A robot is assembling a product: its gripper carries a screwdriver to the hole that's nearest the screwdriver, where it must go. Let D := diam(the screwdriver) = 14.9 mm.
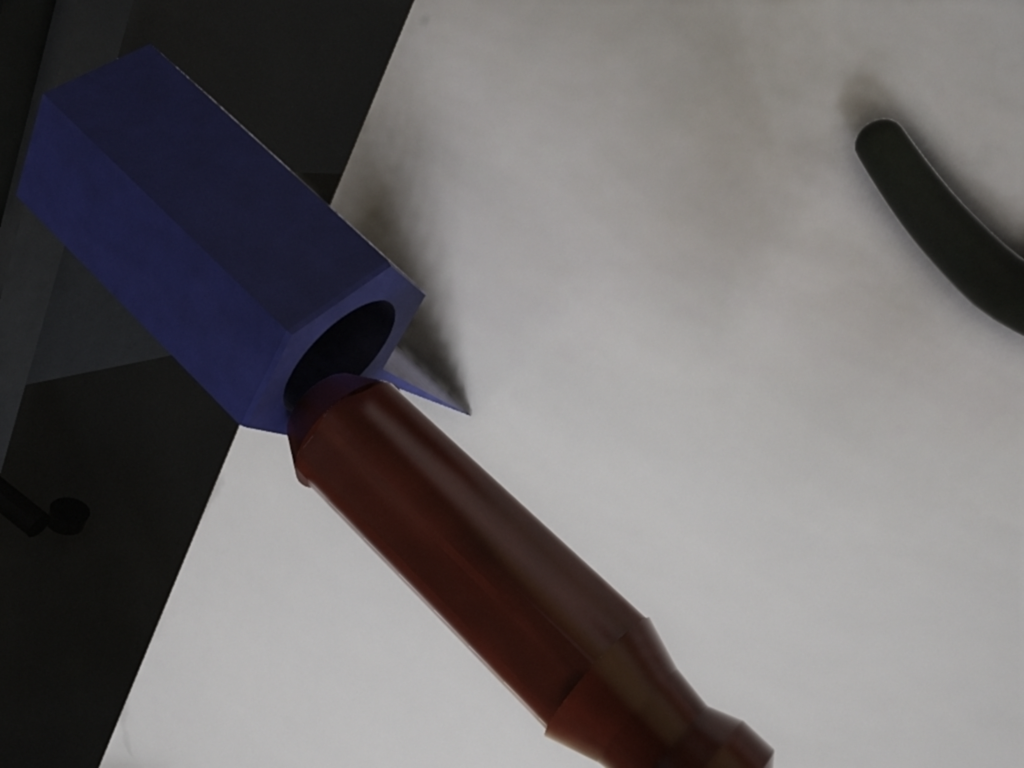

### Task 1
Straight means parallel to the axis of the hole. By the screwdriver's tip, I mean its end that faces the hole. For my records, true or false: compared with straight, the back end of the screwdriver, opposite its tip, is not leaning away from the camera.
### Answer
True
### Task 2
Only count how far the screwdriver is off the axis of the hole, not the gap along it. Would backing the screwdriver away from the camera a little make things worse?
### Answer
Yes
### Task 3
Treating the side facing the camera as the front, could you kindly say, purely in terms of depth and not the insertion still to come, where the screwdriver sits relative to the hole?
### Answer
Behind it
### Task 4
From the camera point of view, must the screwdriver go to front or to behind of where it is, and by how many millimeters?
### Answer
To front, 2.6 mm
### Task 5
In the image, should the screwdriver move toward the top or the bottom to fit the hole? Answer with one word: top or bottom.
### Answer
top
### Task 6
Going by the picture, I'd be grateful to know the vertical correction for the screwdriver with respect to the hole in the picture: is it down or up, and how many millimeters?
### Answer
Up, 5.5 mm
